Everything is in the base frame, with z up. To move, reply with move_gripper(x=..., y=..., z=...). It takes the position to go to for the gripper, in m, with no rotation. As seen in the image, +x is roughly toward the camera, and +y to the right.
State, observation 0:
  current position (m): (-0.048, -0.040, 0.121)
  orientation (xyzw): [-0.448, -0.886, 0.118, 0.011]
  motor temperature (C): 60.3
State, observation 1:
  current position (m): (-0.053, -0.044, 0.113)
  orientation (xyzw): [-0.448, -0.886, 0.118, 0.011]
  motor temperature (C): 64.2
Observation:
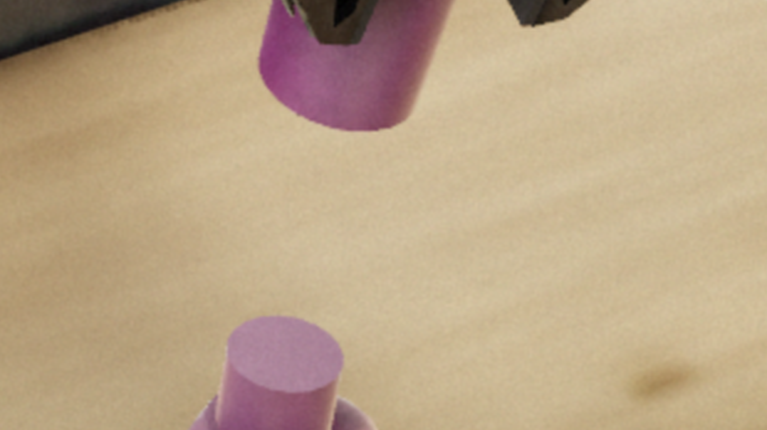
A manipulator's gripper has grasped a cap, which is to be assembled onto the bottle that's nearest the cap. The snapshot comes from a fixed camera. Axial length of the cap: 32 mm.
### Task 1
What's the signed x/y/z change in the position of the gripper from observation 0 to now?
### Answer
(-0.005, -0.004, -0.008)

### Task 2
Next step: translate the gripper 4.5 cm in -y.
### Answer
move_gripper(x=-0.053, y=-0.089, z=0.113)

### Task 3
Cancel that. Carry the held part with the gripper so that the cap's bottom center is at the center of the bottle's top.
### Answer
move_gripper(x=-0.051, y=-0.044, z=0.082)
